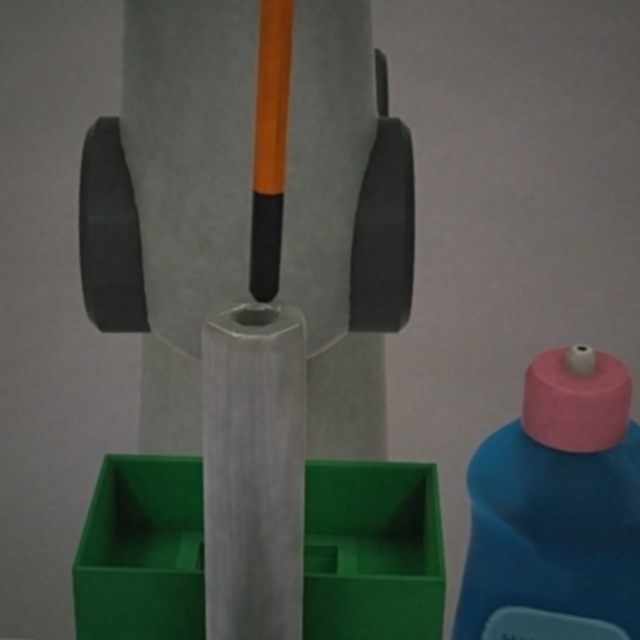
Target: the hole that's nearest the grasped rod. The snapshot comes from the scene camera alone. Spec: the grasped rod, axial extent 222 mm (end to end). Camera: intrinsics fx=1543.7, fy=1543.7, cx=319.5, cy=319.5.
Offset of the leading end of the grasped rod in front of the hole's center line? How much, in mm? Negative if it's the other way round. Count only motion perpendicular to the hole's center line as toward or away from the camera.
-1.6
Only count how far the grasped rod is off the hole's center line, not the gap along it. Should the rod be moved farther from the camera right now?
No
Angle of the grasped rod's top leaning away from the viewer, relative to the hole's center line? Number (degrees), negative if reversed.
0.7
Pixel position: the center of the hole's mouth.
(254, 315)
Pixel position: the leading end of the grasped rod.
(263, 300)
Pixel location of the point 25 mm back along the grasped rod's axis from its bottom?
(268, 199)
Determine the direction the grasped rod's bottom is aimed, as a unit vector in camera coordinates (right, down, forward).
[-0.06, 0.90, 0.43]
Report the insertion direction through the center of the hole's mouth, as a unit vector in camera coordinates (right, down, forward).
[-0.02, 0.90, 0.44]
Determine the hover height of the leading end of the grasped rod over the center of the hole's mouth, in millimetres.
3.0
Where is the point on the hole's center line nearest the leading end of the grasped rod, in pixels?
(254, 303)
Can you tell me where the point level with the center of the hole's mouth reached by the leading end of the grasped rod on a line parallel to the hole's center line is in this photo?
(263, 312)
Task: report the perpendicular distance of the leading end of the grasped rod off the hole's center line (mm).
2.6
